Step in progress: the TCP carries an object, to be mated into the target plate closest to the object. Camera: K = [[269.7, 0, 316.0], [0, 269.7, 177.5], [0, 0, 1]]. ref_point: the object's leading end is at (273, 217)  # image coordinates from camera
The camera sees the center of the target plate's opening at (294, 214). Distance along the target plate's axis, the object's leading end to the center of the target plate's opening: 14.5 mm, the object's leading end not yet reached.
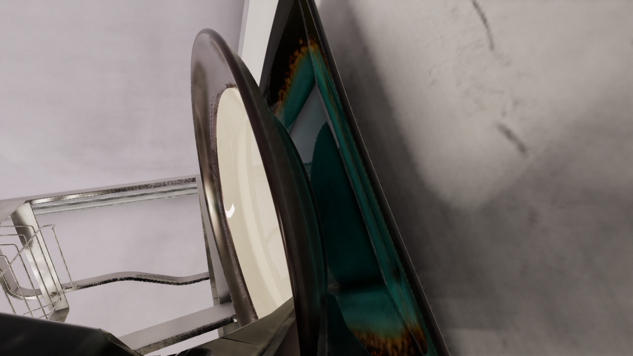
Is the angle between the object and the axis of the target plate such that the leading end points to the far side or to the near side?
far side
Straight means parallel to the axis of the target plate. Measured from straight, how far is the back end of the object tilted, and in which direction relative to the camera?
2°, toward the camera
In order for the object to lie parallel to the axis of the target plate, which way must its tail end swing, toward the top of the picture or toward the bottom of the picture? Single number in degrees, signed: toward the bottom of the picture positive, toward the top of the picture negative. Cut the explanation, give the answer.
-4
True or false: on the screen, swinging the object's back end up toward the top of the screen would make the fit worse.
False
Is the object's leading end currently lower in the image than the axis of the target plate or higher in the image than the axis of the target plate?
higher
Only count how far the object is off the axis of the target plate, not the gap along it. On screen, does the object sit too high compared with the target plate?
Yes
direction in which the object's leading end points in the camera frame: [0.87, -0.18, 0.45]
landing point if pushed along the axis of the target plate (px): (292, 213)
